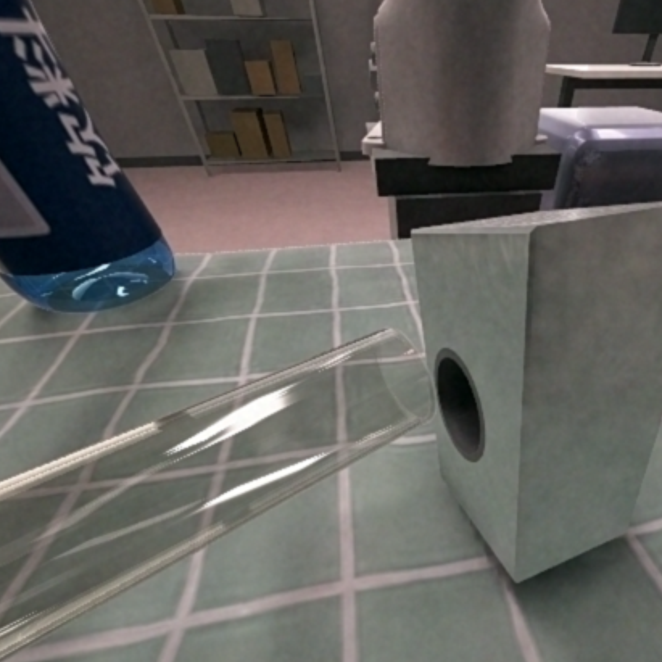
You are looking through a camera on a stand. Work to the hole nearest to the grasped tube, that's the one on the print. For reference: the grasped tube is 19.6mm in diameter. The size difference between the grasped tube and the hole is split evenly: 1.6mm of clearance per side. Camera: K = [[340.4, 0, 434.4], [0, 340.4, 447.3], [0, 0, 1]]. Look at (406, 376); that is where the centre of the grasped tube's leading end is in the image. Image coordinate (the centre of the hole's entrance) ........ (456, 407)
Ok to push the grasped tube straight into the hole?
Not yet. Swing the grasped tube's rear end 11° toward the top of the picture and 12° away from the viewer, pivoting on its leading end. Shift the grasped tube 9 mm toward the bottom of the picture and 9 mm away from the viewer. Then slide it straight in.
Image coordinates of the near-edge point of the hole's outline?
(476, 404)
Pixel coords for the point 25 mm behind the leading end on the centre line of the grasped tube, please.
(280, 437)
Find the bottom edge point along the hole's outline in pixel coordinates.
(469, 454)
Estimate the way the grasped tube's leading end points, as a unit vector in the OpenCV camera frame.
[0.78, -0.48, 0.41]
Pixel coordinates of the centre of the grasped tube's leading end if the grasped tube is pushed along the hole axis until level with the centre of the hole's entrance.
(462, 362)
